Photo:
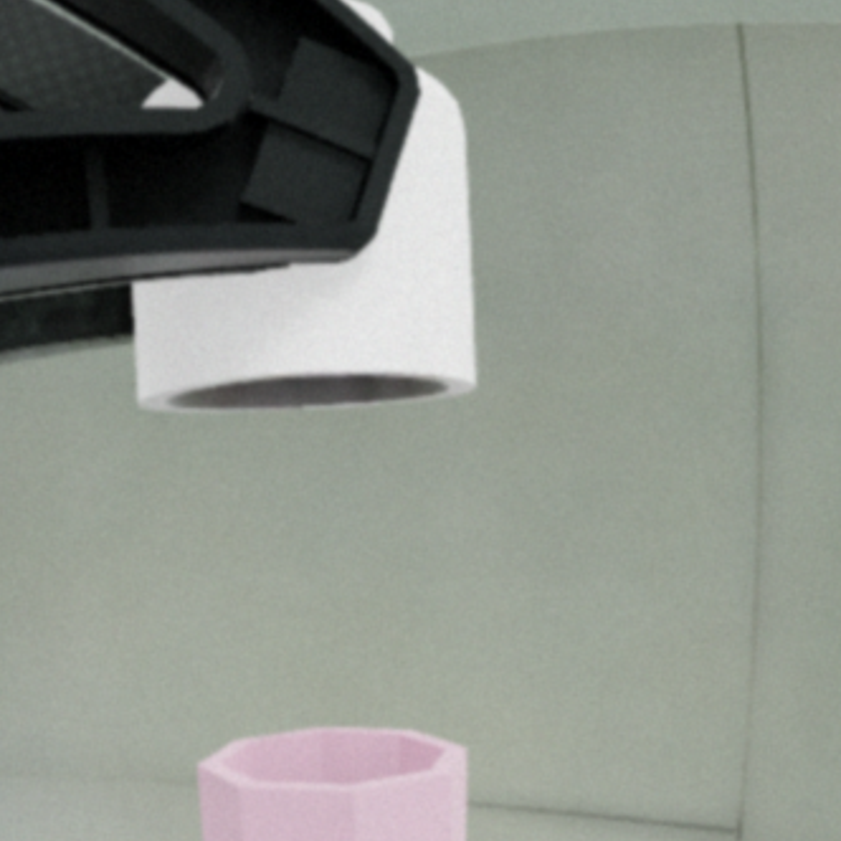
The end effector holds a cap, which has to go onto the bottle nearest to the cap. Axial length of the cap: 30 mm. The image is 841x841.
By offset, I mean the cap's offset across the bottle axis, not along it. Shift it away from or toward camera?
Toward
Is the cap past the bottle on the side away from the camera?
Yes
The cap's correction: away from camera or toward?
Toward the camera.
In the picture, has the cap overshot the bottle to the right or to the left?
It has overshot to the left.
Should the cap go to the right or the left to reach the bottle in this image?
The right
